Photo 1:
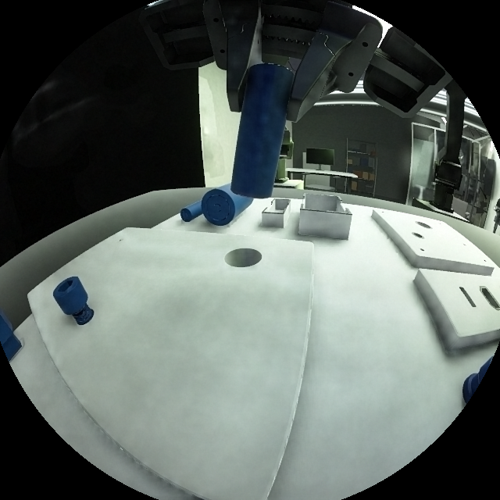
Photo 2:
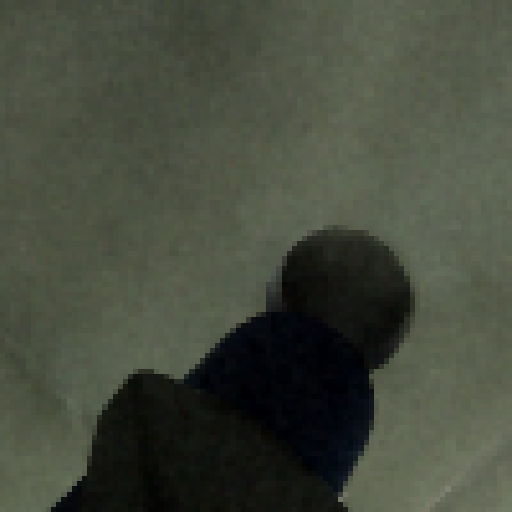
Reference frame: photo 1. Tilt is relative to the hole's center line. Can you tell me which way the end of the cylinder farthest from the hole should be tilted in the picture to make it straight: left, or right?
Left
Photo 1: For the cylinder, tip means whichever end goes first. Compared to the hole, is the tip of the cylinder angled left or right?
Left.
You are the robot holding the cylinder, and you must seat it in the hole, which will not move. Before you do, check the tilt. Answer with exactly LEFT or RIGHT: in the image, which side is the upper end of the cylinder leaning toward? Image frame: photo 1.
RIGHT
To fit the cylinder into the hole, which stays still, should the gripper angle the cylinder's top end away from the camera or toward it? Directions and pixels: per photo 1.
Angle the top end 5 degrees away from the camera.
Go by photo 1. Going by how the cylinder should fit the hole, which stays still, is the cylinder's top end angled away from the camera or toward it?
The top end is angled 5 degrees toward the camera.
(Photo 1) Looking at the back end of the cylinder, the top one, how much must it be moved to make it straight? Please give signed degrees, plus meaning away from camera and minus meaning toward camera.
+5°
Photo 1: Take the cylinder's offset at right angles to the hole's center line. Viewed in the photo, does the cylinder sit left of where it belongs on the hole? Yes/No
No
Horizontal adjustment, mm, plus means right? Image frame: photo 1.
-4.9 mm
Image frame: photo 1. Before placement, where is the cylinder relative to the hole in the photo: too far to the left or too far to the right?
It's too far to the right.
